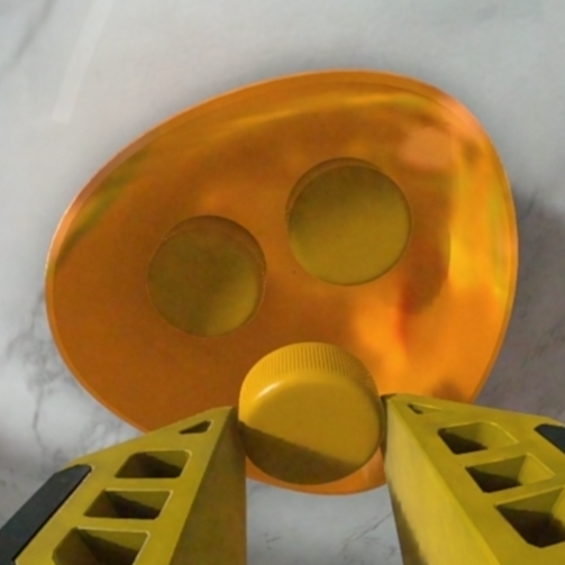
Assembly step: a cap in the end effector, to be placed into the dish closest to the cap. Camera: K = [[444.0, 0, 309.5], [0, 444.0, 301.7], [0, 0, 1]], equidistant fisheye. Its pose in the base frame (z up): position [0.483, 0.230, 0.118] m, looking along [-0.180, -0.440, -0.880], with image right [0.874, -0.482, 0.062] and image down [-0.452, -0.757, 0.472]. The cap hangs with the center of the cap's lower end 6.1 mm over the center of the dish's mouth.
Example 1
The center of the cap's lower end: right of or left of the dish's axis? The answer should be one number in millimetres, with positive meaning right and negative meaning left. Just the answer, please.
0.9

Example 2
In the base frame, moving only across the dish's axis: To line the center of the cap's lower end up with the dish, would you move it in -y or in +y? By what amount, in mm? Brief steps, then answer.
Move right ≈ -0.9 mm, along [0.90, -0.43, 0.00]
Move away from the camera ≈ -13.0 mm, along [-0.43, -0.90, 0.00]
y: -0.9 × -0.43 + -13.0 × -0.9 = 12.1 mm
Answer: +y, 12.1 mm

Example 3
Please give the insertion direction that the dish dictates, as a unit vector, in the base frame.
[0.00, 0.00, -1.00]

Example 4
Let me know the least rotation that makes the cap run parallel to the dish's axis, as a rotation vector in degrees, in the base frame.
[5, -3, 0]

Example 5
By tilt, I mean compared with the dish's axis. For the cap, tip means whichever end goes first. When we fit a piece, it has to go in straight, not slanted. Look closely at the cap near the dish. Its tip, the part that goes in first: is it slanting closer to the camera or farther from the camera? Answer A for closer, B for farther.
B

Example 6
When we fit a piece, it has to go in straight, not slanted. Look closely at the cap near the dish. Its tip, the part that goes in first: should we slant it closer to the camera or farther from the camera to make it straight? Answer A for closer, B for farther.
A

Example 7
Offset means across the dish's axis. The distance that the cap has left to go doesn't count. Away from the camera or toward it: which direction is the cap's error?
Away from the camera.

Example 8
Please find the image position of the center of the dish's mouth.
[299, 338]

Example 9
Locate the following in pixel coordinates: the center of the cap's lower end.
[309, 402]

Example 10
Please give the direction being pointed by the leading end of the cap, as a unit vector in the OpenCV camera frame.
[-0.06, -0.38, 0.92]

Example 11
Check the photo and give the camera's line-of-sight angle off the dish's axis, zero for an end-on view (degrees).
33°

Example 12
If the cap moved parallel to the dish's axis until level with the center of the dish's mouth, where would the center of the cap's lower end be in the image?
[307, 385]

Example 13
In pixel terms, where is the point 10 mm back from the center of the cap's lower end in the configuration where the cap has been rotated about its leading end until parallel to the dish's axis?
[312, 435]

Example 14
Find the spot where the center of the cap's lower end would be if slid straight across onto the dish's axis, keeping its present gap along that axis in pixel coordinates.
[301, 355]
